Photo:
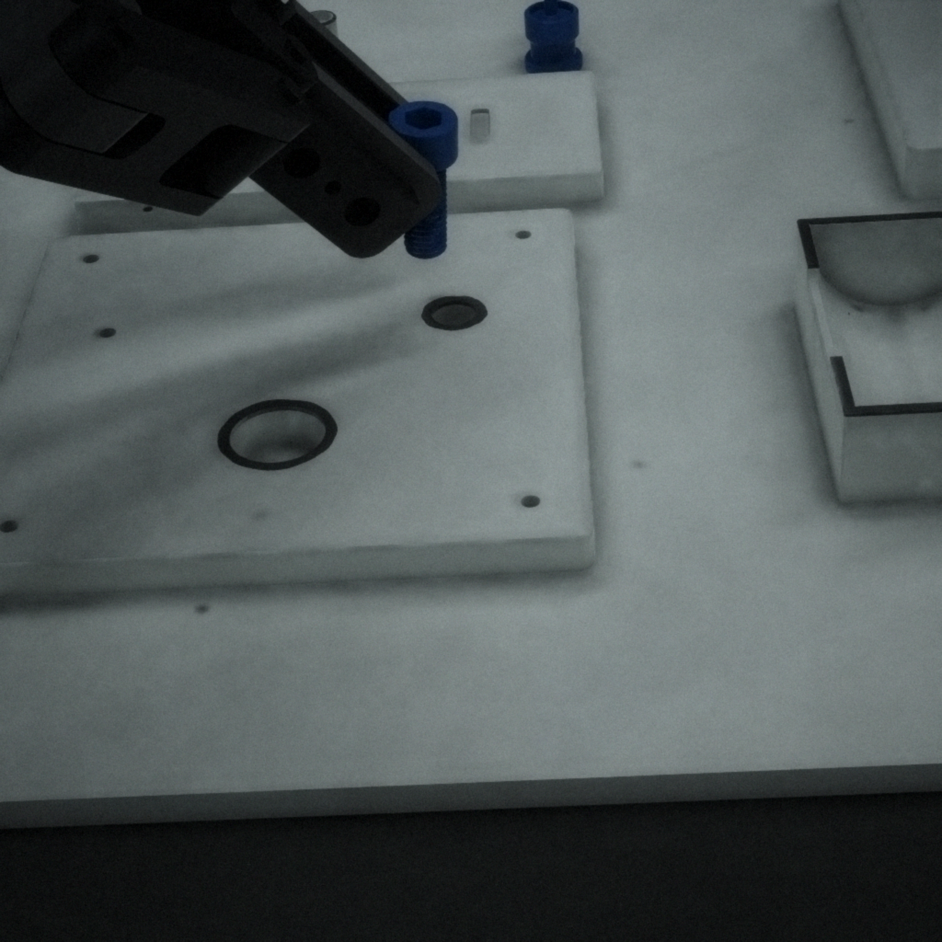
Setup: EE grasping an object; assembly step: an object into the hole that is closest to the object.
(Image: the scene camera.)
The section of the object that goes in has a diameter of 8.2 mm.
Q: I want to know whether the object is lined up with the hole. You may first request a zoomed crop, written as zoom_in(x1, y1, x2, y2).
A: zoom_in(280, 40, 570, 330)
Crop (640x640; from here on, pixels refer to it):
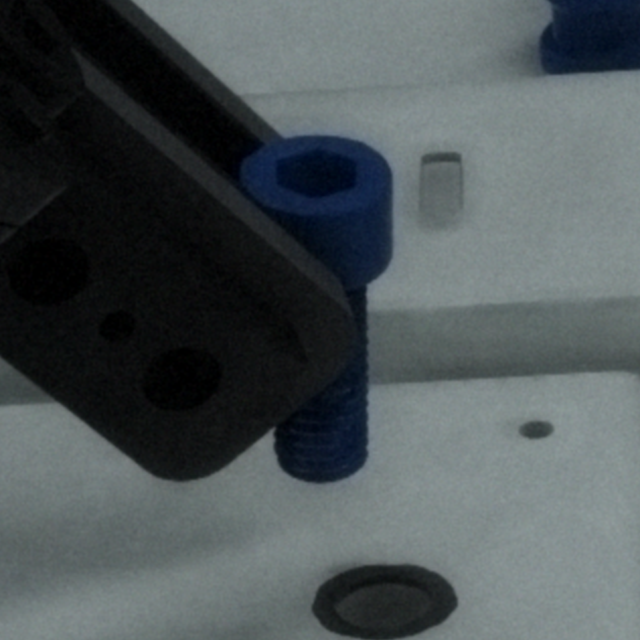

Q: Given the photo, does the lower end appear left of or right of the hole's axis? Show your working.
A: Lower end at (321, 456), hole at (384, 601)
Gap along the axis ≈ 15.3 mm
Pushed straight in, it lands at (334, 605)
Its miss has a component of 49.5 px left
Scale that way ≈ 11.27 px/mm
Offset = 49.5 / 11.27 = 4.4 mm
Answer: left

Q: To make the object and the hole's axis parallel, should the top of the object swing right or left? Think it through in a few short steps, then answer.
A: Lower end at (321, 456)
20 mm back along its center line: (317, 258)
If it were straight, that would be at (301, 249)
The difference has a component of 14.8 px right
At about 11.93 px/mm, that's 14.8 / 11.93 = 1.2 mm
Its top leans asin(1.2 / 20) = 3° that way, so its lower end points left
Answer: left

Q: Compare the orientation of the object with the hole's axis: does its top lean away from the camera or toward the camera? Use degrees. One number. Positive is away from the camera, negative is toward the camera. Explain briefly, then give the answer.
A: Lower end at (321, 456)
20 mm back along its center line: (317, 258)
If it were straight, that would be at (301, 249)
The difference has a component of 9.3 px toward the camera
At about 5.6 px/mm, that's 9.3 / 5.6 = 1.7 mm
Its top leans asin(1.7 / 20) = 5° that way, so its lower end points away from the camera
Answer: -5

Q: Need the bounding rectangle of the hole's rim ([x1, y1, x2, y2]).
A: [335, 574, 433, 628]

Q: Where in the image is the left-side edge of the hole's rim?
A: (334, 605)

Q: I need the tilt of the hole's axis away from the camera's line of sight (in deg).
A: 58°

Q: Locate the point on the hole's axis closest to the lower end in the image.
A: (371, 451)

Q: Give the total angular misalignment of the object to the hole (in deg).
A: 6°
